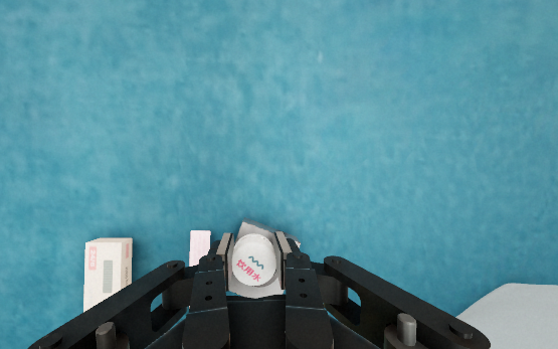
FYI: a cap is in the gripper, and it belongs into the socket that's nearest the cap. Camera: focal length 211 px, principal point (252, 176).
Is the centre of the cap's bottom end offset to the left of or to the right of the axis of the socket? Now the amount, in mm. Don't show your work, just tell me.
Left, 4.3 mm
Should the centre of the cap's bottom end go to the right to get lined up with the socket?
Yes
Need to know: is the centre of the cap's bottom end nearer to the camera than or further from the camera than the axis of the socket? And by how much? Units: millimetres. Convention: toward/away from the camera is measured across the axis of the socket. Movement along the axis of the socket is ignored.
Nearer, 10.0 mm
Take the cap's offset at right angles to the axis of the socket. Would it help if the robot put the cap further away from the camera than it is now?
Yes
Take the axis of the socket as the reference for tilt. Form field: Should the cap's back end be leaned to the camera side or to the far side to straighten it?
The back end should be leaned 8° to the camera side.
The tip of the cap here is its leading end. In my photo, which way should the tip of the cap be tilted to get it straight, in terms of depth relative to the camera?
Away from the camera
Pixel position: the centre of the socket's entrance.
(259, 265)
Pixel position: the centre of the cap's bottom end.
(253, 253)
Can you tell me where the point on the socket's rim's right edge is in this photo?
(280, 265)
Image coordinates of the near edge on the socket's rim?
(259, 243)
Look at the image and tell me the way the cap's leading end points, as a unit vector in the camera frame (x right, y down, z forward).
[-0.01, -0.08, 1.00]
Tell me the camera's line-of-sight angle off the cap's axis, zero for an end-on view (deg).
25°
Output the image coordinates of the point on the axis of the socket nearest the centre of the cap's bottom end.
(259, 267)
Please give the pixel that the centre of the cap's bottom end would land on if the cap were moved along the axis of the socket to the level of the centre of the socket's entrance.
(253, 252)
